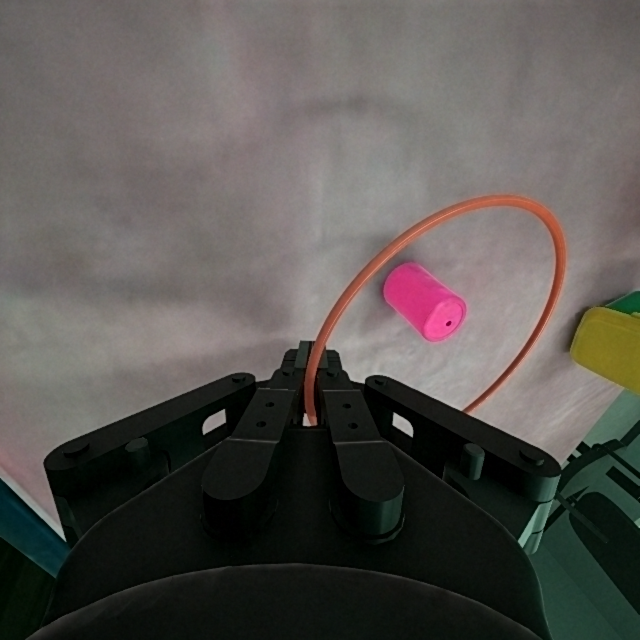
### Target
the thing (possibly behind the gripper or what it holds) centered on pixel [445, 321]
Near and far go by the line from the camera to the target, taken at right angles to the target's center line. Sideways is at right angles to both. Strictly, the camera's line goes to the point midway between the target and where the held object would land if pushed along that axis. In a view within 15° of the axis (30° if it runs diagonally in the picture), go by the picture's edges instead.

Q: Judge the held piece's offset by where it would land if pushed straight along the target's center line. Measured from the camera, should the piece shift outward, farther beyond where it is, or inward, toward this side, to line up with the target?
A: Outward
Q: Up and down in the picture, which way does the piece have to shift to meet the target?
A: Up
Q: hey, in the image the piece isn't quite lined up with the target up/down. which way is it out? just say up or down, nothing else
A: down
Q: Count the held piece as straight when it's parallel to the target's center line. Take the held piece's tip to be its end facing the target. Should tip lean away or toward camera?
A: away
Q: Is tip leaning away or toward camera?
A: toward
